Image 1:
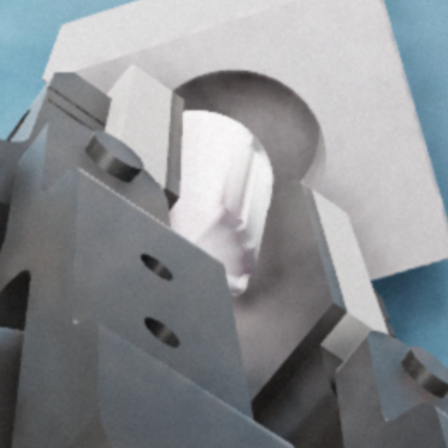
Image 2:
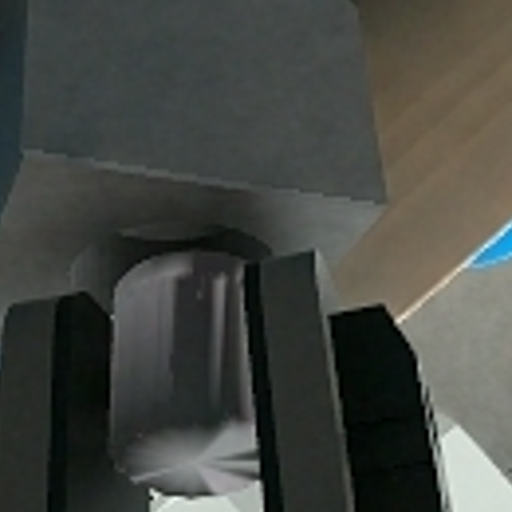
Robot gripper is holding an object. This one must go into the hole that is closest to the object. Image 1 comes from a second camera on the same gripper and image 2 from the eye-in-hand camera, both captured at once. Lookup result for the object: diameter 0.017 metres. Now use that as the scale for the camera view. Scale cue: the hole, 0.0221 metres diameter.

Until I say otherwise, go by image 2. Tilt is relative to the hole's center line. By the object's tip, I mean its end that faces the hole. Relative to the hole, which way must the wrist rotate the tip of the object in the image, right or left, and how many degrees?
Left, 3.5 degrees
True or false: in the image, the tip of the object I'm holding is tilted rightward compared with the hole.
True
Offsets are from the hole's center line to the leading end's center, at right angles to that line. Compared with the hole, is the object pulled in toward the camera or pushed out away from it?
Pulled in
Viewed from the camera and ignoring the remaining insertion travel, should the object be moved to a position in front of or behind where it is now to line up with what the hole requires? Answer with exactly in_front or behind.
behind
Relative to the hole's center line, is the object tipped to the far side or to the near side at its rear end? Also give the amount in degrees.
10.0 deg to the near side
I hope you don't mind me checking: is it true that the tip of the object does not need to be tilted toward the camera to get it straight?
No
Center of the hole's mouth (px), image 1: (232,160)
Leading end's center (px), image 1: (198,177)
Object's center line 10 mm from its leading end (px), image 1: (189,220)
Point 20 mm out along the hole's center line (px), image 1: (236,221)
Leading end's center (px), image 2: (197,303)
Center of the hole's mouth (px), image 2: (175,275)
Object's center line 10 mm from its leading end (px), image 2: (195,387)
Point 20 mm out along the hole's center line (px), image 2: (182,457)
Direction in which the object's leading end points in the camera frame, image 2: [-0.02, -0.73, 0.69]
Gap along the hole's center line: 5.2 mm
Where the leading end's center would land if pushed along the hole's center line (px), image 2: (195,259)
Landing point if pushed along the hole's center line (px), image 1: (198,162)
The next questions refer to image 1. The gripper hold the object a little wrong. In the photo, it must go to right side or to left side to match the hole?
Right side
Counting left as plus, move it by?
-4.0 mm
